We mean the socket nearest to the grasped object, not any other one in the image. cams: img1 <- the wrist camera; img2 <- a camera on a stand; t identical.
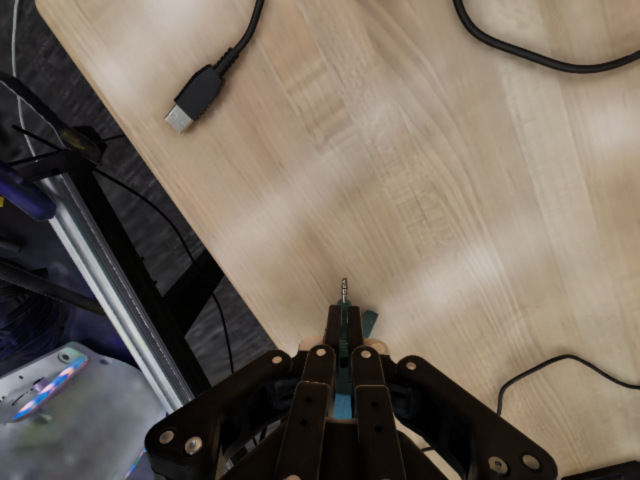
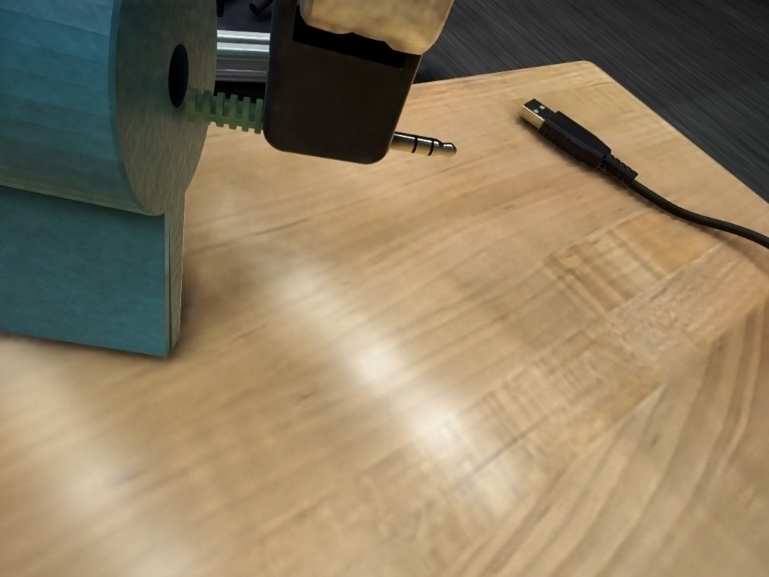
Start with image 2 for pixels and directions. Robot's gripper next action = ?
Swing the grasped object's rear end 3.8° toward the bottom of the picture and 8.3° toward the viewer, pivoting on its leading end. Shift the grasped object 4.0 mm toward the top of the picture and 2.4 mm toward the viewer. Then slide it straight in.
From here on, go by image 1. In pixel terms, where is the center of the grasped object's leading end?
(343, 354)
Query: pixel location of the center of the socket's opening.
(342, 361)
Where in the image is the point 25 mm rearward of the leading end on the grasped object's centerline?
(344, 318)
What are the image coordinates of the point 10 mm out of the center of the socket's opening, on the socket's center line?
(345, 348)
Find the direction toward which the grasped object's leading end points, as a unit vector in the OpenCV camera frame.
[0.01, 0.93, 0.37]
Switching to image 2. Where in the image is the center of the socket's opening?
(179, 76)
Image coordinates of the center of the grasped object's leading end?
(188, 104)
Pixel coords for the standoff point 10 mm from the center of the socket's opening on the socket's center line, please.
(240, 91)
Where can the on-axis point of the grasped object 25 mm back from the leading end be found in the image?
(330, 129)
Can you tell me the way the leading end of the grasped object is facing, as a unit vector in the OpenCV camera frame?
[-0.96, -0.08, -0.28]
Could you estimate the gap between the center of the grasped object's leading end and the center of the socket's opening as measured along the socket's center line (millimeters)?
1.2 mm
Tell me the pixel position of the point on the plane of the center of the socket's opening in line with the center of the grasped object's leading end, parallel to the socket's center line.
(181, 102)
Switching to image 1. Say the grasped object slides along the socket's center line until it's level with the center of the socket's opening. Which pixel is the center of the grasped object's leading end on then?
(343, 355)
